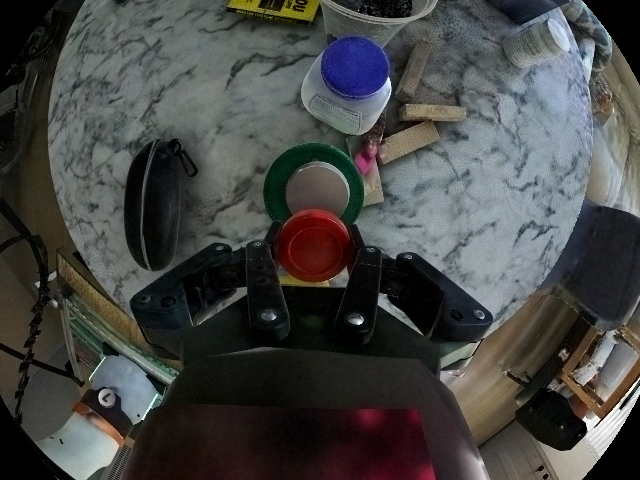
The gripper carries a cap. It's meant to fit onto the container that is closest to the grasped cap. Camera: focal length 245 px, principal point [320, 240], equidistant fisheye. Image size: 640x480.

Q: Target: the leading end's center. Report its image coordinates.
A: [314, 242]
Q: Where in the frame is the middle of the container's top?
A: [317, 197]
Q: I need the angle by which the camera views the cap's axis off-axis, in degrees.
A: 23 degrees
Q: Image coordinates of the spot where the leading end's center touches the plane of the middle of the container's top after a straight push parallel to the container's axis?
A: [314, 238]
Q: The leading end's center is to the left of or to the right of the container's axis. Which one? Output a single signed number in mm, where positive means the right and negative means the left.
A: -1.8
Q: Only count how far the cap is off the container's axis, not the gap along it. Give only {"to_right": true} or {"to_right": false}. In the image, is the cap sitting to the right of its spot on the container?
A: {"to_right": false}
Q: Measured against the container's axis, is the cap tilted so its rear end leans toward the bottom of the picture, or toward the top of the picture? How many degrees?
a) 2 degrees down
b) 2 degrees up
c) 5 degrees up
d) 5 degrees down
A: d
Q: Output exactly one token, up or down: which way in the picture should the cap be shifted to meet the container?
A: up
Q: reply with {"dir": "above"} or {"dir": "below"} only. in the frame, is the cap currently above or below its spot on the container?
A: {"dir": "below"}
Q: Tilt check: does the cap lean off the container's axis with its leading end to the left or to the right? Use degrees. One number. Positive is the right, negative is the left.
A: 0
